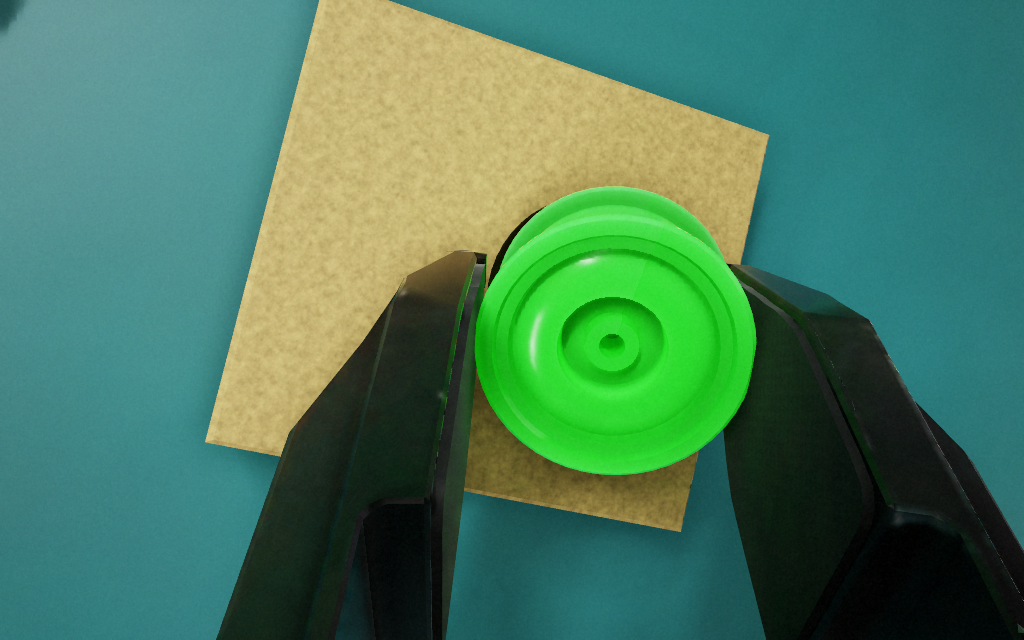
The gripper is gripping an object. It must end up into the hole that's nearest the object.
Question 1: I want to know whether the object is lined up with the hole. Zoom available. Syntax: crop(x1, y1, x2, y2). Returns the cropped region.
crop(450, 70, 860, 480)
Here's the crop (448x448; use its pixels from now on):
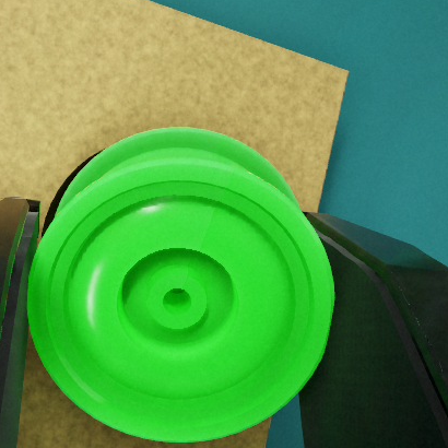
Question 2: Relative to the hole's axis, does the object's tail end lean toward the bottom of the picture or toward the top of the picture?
down
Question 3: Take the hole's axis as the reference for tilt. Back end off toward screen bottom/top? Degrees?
Toward screen bottom, 18°
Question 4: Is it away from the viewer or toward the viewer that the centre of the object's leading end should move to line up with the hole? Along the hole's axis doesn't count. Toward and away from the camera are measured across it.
away
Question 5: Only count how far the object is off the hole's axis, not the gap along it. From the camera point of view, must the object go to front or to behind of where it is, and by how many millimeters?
To behind, 1.6 mm
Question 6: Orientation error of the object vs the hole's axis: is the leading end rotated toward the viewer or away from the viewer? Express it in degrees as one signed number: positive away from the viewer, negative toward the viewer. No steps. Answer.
23
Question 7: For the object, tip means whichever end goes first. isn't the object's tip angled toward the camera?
no
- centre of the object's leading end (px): (176, 253)
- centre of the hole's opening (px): (152, 254)
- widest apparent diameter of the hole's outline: 232 px
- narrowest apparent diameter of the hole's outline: 216 px
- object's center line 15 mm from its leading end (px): (176, 292)
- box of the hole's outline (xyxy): [40, 138, 257, 369]
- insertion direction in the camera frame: [-0.26, -0.01, 0.97]
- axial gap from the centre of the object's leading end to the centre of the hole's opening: 12.8 mm
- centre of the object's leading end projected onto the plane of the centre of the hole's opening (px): (142, 254)
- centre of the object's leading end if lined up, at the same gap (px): (186, 253)
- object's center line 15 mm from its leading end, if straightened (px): (225, 251)
